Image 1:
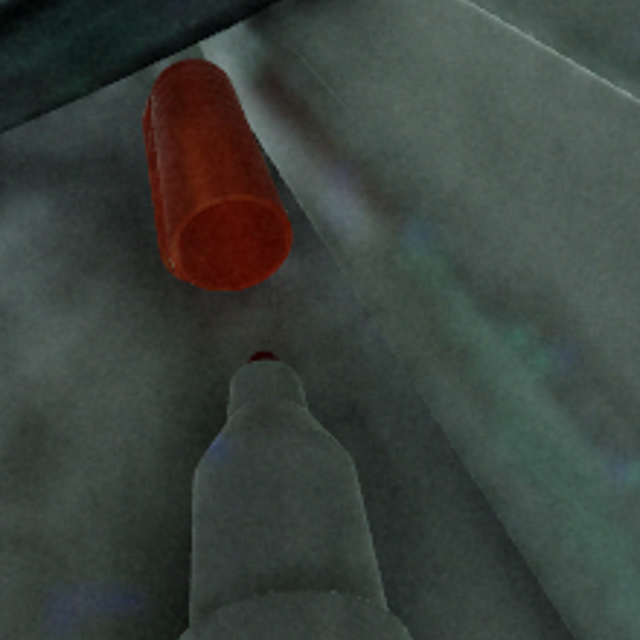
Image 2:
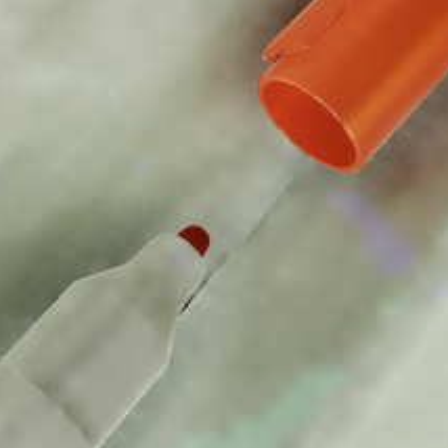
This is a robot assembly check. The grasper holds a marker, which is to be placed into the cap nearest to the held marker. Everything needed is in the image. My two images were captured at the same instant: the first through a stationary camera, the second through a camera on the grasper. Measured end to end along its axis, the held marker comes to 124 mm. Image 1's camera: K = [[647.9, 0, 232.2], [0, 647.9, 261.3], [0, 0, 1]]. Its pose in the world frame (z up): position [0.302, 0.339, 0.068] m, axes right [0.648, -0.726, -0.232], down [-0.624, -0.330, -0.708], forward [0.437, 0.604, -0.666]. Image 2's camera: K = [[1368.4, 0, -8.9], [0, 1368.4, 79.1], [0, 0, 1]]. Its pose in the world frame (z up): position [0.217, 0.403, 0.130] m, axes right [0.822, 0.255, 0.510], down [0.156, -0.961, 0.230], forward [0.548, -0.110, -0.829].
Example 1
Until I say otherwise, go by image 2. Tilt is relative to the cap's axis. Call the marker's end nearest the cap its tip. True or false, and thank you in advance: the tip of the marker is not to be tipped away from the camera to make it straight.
True
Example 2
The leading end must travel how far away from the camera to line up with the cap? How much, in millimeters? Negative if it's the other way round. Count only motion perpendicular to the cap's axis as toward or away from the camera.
-0.3
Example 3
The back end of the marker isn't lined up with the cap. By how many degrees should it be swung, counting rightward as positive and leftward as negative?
-2°
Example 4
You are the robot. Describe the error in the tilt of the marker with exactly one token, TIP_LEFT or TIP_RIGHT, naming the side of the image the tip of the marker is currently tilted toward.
TIP_LEFT
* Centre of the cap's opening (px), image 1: [232, 245]
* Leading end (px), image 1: [262, 357]
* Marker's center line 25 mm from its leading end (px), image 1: [284, 583]
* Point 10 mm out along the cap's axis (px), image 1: [246, 299]
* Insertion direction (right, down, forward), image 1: [-0.17, -0.64, 0.75]
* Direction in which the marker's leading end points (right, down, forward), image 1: [-0.03, -0.54, 0.84]
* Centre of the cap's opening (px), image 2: [308, 124]
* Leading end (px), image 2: [202, 231]
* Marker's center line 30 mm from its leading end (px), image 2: [37, 416]
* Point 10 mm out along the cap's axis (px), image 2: [254, 181]
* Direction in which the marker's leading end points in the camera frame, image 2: [0.66, -0.61, 0.44]
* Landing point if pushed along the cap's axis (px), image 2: [306, 123]
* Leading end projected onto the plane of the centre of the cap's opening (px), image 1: [233, 248]
